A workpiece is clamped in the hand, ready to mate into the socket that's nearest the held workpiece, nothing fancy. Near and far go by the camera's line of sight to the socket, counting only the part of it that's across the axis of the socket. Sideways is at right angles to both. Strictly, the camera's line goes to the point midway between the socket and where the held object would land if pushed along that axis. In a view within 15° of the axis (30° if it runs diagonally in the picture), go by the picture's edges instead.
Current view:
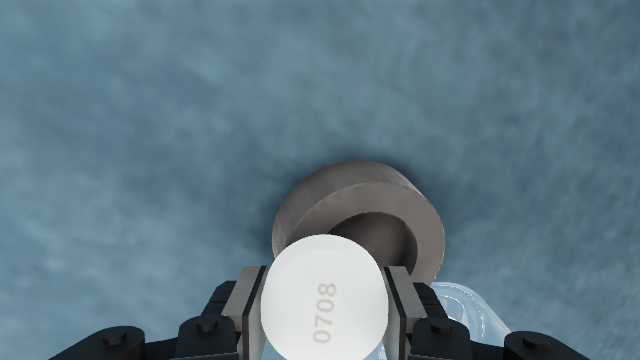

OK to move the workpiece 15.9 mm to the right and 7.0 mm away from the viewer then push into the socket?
No. Swing the workpiece's rear end 8° to the right and 17° away from the viewer, pivoting on its leading end. Then make that move, and push it straight in.
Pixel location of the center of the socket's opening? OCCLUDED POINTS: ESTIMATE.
(366, 261)
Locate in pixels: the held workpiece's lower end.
(324, 289)
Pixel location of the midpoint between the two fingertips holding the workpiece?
(324, 303)
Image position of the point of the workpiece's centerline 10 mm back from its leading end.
(324, 303)
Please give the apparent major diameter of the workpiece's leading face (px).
117
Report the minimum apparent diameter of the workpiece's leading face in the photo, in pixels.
109
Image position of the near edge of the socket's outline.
(346, 218)
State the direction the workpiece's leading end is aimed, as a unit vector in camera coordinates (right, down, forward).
[0.01, -0.19, 0.98]
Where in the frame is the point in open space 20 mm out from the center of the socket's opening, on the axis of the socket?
(387, 297)
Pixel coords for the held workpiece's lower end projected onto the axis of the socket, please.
(378, 281)
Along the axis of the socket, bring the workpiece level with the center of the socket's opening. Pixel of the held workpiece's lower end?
(315, 267)
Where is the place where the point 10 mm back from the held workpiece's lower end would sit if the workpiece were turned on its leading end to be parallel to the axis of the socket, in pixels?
(332, 309)
